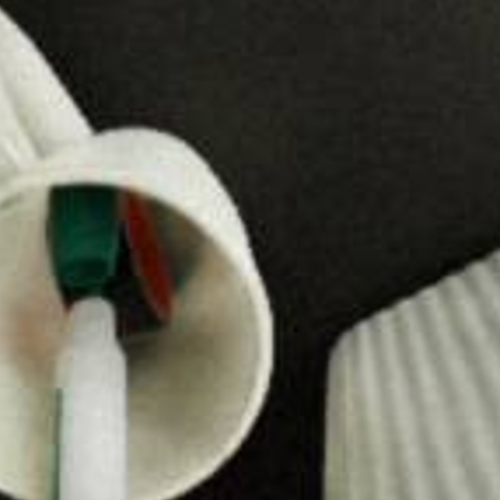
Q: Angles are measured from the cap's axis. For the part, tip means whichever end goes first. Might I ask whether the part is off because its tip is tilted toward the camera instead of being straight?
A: No
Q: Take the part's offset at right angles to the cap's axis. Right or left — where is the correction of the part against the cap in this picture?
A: Left
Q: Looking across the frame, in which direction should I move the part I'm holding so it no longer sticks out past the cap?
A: To the left.
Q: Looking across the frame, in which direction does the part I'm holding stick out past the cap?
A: To the right.
